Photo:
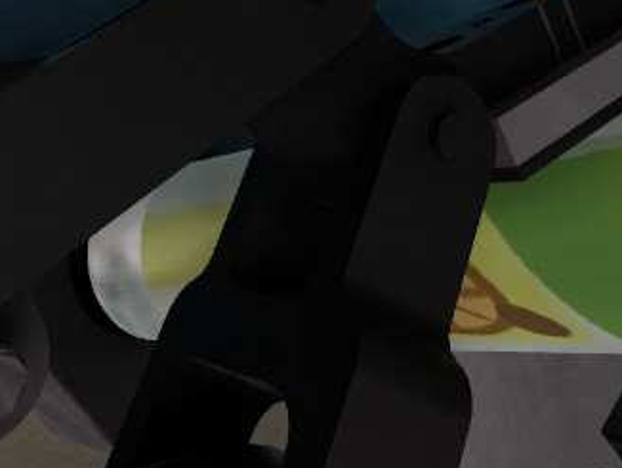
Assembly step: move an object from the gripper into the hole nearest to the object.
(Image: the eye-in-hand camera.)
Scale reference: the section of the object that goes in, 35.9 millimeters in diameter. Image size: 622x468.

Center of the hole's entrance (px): x=137, y=255
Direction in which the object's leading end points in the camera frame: [-0.64, 0.24, 0.73]
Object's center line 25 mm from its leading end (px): x=222, y=248
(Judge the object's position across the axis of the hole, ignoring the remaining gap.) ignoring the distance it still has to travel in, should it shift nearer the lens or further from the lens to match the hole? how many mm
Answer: further from the lens, 3 mm
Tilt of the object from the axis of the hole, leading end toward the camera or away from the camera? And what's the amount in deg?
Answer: Toward, 3°
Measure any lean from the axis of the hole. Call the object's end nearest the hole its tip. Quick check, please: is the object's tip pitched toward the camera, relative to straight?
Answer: Yes
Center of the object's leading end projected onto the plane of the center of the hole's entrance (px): x=124, y=255
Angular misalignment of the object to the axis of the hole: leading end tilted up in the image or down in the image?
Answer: Down
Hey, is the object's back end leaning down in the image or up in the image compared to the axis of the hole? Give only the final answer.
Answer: Up
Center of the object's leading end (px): x=150, y=255
